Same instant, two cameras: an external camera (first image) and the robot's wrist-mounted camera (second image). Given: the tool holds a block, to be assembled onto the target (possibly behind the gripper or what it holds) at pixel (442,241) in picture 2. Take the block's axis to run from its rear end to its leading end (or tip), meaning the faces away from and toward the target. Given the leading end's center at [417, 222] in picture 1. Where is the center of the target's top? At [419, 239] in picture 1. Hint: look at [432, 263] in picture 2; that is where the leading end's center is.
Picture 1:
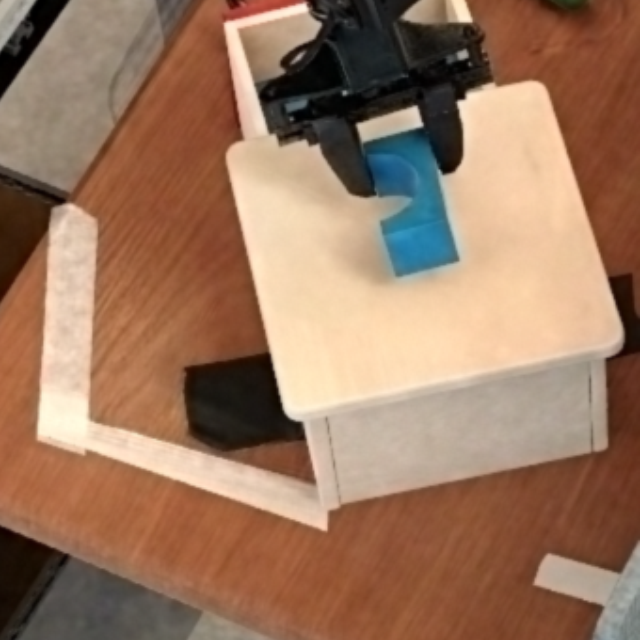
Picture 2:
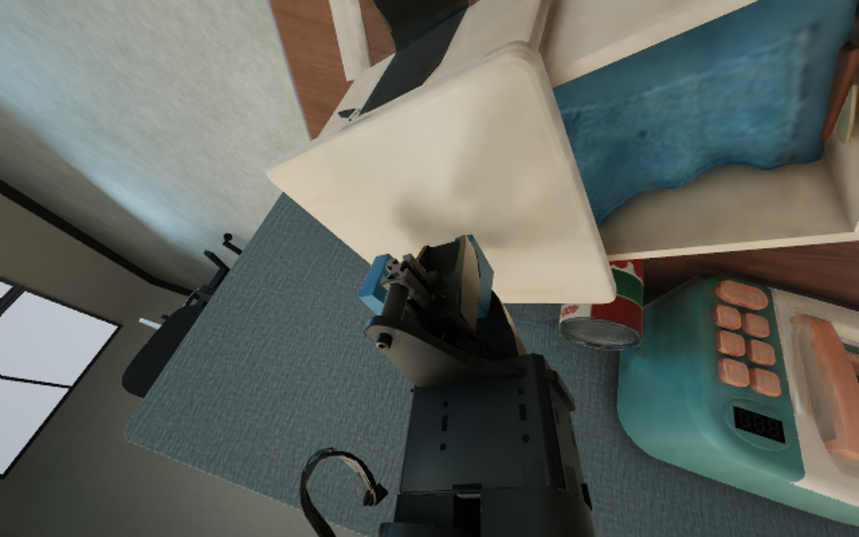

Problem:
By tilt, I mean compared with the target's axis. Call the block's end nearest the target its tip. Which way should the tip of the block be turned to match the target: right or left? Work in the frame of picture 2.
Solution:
Right
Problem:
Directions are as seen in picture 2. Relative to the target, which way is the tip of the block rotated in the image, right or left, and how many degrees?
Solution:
Left, 2 degrees
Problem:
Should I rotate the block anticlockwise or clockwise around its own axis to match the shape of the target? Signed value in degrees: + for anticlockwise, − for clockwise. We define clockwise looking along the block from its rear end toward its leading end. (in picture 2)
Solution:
2
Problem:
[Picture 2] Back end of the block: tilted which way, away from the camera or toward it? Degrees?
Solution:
Toward the camera, 11°
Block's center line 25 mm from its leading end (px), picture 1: [406, 184]
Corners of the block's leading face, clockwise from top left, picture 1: [375, 184], [438, 167], [460, 262], [396, 278]
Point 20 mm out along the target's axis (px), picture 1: [416, 214]
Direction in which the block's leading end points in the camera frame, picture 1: [0.28, 0.65, 0.70]
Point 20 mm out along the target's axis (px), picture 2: [431, 271]
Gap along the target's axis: 15.1 mm
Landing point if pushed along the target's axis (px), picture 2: [440, 241]
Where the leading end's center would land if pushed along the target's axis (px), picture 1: [419, 241]
